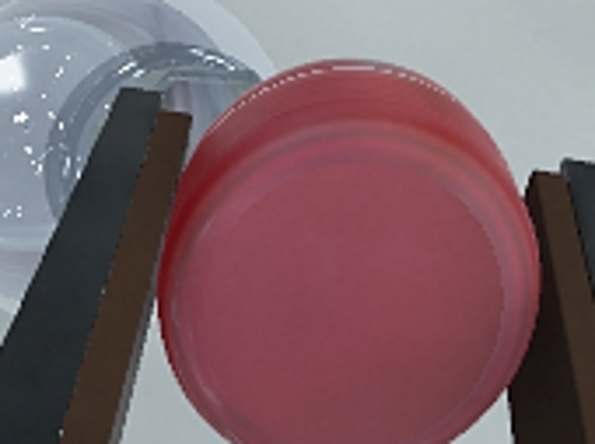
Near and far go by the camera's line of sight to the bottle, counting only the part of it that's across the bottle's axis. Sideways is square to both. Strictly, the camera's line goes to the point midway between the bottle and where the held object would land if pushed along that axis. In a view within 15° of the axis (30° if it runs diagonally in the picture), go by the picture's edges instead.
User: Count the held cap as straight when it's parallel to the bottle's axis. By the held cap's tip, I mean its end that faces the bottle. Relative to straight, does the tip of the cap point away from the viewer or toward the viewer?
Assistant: away

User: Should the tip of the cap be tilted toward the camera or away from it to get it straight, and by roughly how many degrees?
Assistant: Toward the camera, 13.0°

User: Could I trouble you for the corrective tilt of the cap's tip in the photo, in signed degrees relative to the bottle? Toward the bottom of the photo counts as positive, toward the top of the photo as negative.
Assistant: +20.3°

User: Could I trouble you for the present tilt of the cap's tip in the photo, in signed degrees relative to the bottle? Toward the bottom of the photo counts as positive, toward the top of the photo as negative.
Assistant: -20.3°

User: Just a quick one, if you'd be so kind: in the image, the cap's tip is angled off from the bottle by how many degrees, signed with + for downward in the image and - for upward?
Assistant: -20.3°

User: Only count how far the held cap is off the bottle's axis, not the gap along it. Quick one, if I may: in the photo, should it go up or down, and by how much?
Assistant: Up, 1.6 mm

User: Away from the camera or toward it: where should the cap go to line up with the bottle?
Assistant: Toward it

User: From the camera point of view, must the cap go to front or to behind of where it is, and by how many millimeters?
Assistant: To front, 3.6 mm
